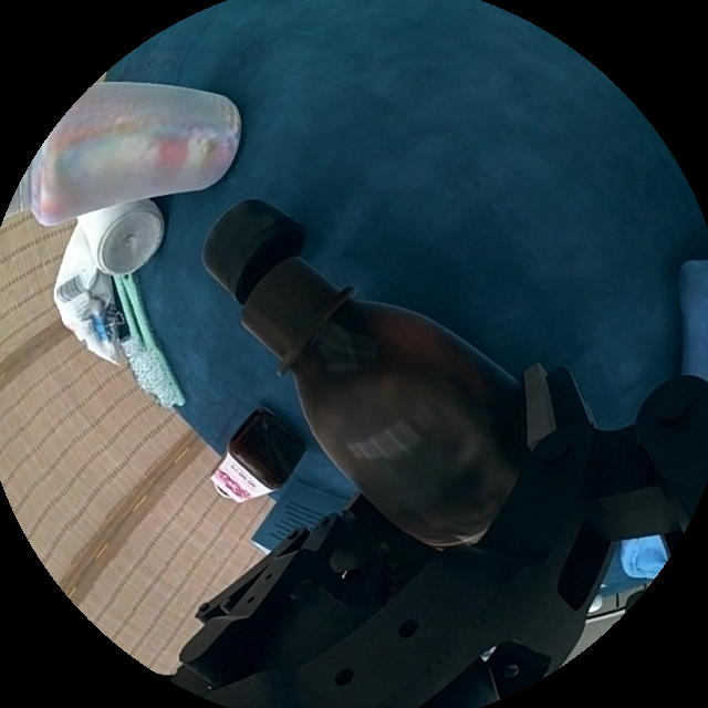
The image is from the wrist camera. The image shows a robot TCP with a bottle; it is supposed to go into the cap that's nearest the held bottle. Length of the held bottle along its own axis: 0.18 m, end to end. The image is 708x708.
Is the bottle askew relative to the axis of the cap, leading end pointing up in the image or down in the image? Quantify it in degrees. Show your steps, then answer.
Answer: Leading end at (272, 292)
50 mm back along its center line: (404, 406)
If it were straight, that would be at (407, 404)
The difference has a component of 3.8 px down in the image
At about 3.49 px/mm, that's 3.8 / 3.49 = 1.1 mm
Its tail end leans asin(1.1 / 50) = 1° that way, so its leading end points up in the image
Final answer: Up, 1°
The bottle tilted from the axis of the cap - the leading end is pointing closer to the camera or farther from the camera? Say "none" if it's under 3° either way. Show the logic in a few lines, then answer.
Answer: Leading end at (272, 292)
50 mm back along its center line: (404, 406)
If it were straight, that would be at (407, 404)
The difference has a component of 0.7 px farther from the camera
At about 1.11 px/mm, that's 0.7 / 1.11 = 0.6 mm
Its tail end leans asin(0.6 / 50) = 1° that way, so its leading end points closer to the camera
Final answer: none
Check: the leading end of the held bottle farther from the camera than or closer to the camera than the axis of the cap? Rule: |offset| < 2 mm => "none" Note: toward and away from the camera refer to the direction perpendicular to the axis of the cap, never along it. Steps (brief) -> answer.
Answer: Leading end at (272, 292), cap at (273, 266)
Gap along the axis ≈ 7.3 mm
Pushed straight in, it lands at (255, 277)
Its miss has a component of 6.6 px closer to the camera
Scale that way ≈ 1.33 px/mm
Offset = 6.6 / 1.33 = 5.0 mm
Final answer: Closer
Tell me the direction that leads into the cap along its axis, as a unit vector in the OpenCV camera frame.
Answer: [-0.77, -0.64, -0.04]
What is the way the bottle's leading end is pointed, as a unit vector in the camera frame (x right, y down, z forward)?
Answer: [-0.75, -0.66, -0.05]
